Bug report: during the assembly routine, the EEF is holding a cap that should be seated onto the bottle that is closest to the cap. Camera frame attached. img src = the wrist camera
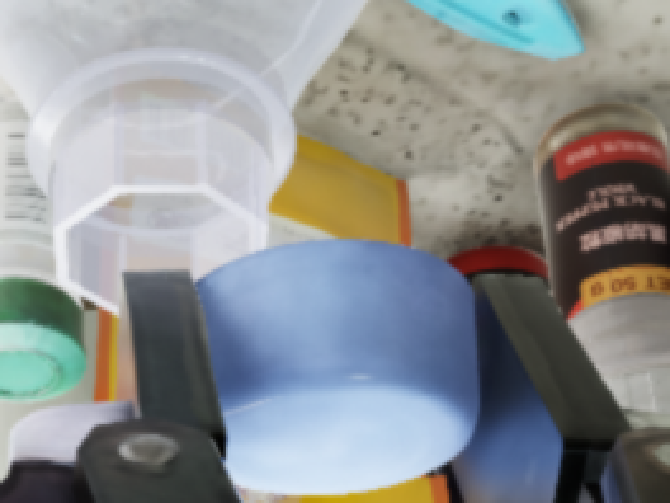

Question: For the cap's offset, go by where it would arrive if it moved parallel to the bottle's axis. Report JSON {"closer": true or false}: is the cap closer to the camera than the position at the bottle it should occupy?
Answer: {"closer": true}
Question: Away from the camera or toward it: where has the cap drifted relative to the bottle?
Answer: Toward it
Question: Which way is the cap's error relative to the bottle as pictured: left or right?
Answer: Right
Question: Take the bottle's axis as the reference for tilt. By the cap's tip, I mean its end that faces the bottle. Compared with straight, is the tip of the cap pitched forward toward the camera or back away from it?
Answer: The tip is pitched forward toward the camera.
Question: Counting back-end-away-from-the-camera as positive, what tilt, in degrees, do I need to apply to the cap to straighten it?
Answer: -7 degrees
